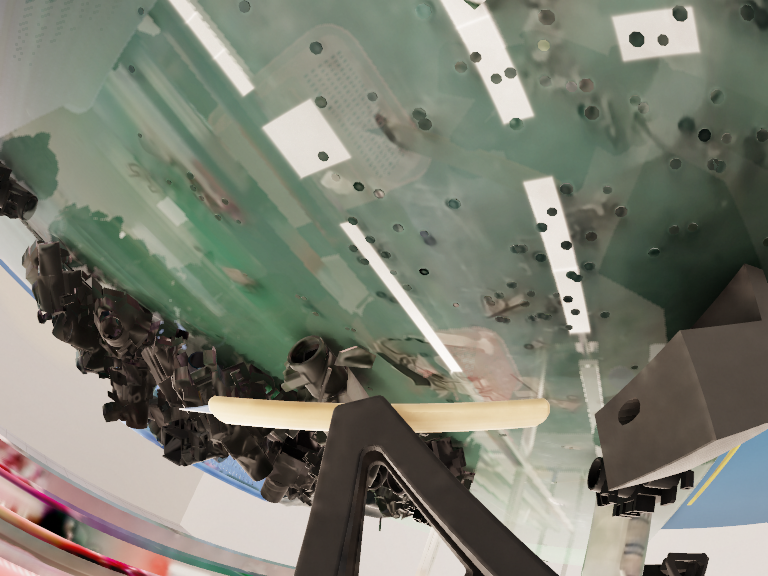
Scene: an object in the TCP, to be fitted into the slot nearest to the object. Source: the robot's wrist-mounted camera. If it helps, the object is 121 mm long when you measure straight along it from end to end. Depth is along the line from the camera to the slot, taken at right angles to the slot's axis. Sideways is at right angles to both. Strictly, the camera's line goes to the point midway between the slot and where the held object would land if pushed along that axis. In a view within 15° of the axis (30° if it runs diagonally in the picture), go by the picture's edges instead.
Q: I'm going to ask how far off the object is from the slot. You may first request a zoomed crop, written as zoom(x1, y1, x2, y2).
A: zoom(400, 230, 720, 550)
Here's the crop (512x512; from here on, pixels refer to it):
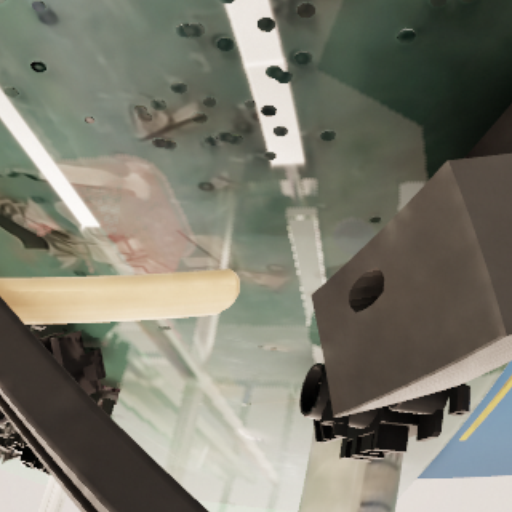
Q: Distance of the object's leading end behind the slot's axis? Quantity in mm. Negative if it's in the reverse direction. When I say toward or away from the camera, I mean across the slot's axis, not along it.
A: -2.5
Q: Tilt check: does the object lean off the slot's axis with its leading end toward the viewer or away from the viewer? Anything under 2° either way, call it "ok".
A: ok
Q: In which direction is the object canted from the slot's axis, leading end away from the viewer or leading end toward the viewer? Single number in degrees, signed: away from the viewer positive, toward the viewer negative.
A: 0
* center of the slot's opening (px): [365, 290]
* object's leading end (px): [230, 292]
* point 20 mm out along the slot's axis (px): [284, 302]
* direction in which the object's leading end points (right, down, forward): [1.00, -0.02, -0.06]
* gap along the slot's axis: 32.5 mm
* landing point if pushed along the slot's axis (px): [370, 273]
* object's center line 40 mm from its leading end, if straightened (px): [22, 305]
